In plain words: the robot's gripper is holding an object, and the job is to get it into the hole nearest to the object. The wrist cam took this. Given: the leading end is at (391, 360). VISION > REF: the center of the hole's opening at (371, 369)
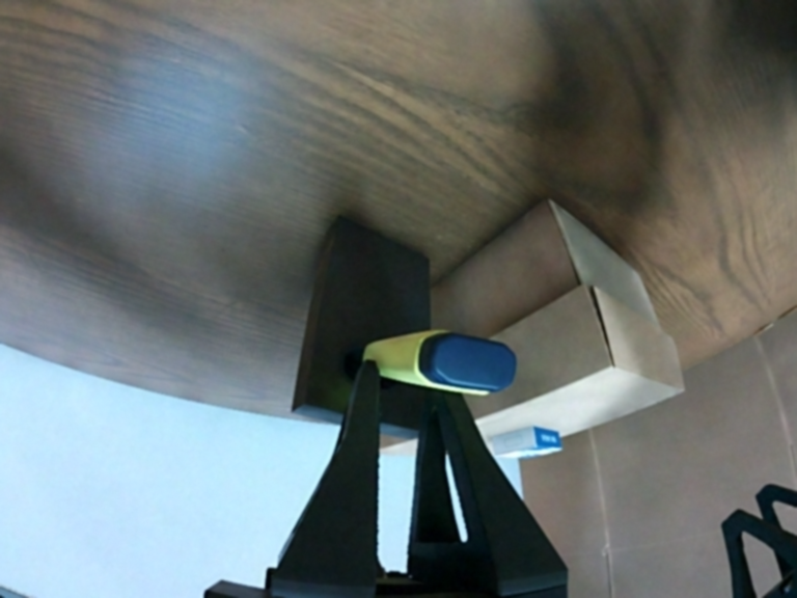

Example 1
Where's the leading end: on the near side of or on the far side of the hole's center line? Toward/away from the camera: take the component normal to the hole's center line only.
Far side
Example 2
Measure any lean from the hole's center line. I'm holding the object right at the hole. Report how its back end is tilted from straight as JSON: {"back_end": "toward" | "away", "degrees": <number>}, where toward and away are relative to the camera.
{"back_end": "toward", "degrees": 30}
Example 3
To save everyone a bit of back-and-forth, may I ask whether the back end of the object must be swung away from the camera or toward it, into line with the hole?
Away
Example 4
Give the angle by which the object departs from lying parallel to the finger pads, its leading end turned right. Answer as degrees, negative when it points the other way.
0
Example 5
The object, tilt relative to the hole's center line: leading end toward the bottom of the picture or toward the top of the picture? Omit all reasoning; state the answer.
Up
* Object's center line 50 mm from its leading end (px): (428, 361)
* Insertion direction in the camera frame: [-0.57, 0.46, 0.68]
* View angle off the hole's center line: 37°
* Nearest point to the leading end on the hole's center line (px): (384, 360)
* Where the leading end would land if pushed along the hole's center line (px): (378, 368)
